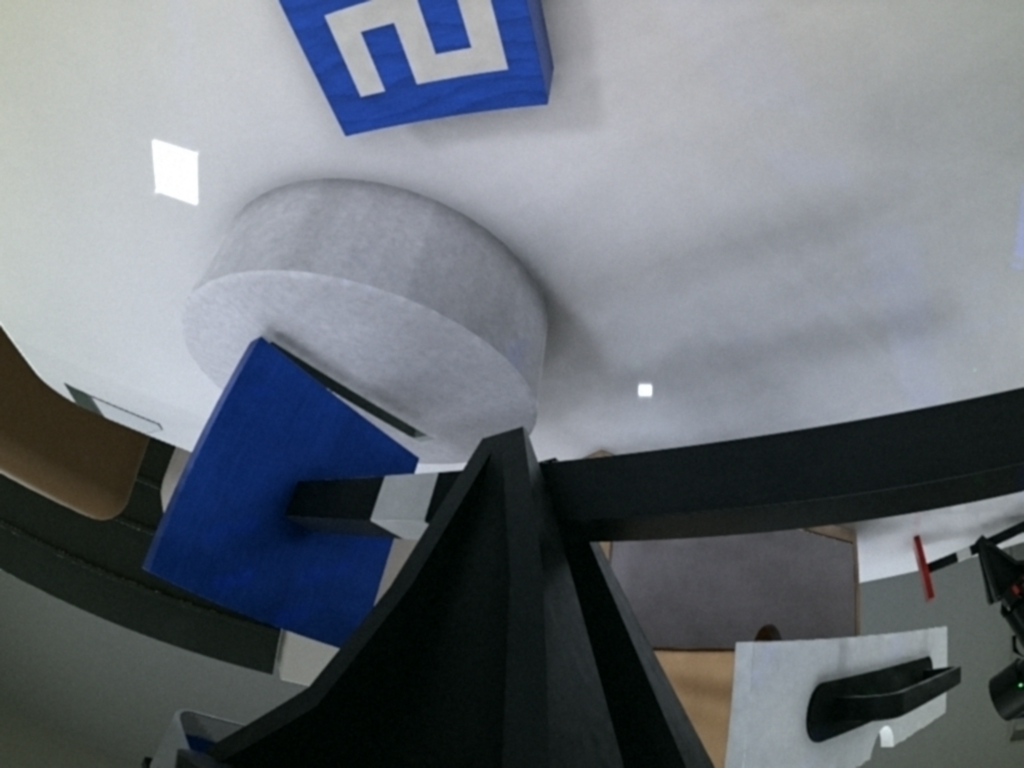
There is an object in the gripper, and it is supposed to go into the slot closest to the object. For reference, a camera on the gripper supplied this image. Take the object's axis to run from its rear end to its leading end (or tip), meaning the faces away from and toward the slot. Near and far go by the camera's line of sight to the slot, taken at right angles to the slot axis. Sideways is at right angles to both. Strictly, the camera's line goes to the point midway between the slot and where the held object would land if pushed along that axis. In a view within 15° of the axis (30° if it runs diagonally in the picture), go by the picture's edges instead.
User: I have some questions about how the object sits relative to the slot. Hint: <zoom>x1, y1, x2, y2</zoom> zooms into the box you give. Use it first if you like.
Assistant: <zoom>30, 168, 630, 768</zoom>
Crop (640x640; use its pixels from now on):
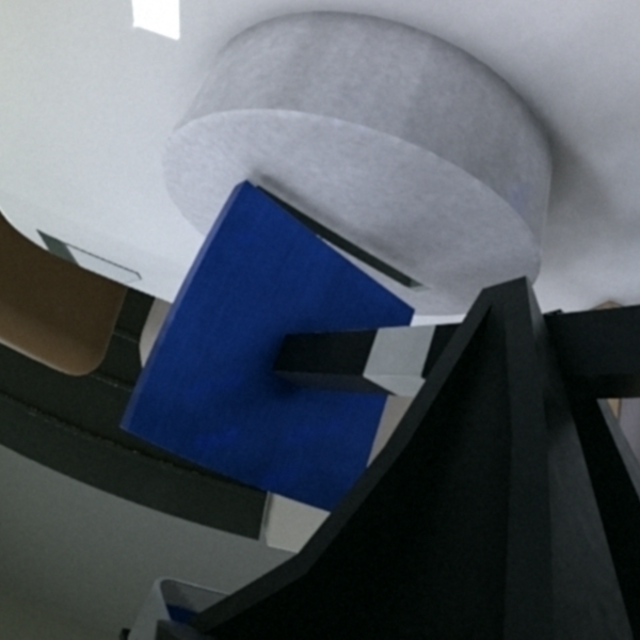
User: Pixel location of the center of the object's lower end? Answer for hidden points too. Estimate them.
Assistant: (331, 253)
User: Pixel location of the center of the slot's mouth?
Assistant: (341, 243)
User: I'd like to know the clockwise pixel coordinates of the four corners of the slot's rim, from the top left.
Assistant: (245, 191), (258, 184), (424, 285), (408, 288)
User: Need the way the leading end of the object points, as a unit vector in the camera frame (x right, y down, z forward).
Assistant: [0.20, -0.81, 0.55]
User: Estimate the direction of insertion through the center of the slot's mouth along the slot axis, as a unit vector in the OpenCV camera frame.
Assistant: [0.13, -0.87, 0.48]
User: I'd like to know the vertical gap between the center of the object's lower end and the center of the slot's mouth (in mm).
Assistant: 10.2 mm
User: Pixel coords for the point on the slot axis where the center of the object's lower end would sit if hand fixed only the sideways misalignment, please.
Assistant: (333, 269)
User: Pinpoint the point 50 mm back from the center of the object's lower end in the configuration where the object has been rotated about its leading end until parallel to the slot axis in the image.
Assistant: (290, 405)
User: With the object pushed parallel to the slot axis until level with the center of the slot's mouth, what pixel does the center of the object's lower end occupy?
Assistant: (340, 225)
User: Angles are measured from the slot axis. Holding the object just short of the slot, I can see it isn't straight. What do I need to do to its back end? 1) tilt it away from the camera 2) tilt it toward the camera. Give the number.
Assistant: 1
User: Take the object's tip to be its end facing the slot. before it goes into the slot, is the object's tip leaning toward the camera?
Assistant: no
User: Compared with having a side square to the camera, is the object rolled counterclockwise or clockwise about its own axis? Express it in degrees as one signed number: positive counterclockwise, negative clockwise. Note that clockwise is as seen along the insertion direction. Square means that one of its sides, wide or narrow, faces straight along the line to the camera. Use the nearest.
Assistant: -29
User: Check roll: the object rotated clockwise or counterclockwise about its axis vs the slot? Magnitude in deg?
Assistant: Clockwise, 1°
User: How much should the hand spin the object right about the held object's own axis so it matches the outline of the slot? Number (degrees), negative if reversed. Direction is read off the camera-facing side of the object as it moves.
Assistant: -1
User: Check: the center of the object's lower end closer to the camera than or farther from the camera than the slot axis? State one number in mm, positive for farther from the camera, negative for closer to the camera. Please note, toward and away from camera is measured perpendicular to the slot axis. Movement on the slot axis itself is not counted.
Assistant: -13.5
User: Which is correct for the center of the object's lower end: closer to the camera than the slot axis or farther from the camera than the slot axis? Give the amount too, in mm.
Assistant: Closer, 13.5 mm
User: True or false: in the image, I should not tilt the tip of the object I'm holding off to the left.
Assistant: False
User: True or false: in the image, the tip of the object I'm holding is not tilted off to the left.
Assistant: True
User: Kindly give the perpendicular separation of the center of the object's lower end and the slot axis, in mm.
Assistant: 13.7 mm
